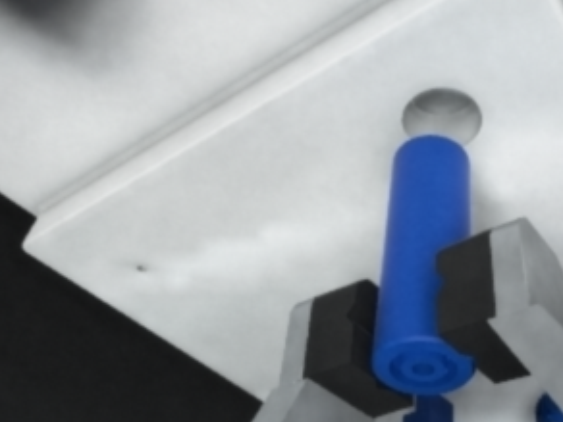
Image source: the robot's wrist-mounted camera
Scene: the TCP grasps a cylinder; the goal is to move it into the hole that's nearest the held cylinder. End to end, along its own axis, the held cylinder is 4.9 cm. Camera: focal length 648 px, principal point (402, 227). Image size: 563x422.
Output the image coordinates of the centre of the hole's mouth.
(441, 121)

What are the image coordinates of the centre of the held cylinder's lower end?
(431, 164)

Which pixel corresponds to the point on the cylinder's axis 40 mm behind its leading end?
(425, 321)

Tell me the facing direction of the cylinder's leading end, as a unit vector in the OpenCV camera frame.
[0.06, -0.71, 0.70]

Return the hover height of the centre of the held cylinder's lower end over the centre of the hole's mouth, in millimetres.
9.3 mm

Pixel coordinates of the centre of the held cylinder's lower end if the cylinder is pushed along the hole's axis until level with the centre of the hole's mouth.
(431, 136)

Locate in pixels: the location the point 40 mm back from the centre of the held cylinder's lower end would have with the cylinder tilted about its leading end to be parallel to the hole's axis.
(428, 325)

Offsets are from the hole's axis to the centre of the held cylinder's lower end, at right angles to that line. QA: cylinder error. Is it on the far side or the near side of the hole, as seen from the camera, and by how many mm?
Far side, 4.0 mm

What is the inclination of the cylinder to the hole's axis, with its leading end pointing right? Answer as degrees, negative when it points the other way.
1

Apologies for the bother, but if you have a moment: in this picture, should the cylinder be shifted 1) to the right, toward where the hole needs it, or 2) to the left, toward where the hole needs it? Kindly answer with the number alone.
1

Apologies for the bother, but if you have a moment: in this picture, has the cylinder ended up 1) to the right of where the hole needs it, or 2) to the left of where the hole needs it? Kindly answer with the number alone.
2

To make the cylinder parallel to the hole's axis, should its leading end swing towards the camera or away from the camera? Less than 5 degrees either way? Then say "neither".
neither

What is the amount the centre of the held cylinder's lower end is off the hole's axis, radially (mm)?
4.5 mm
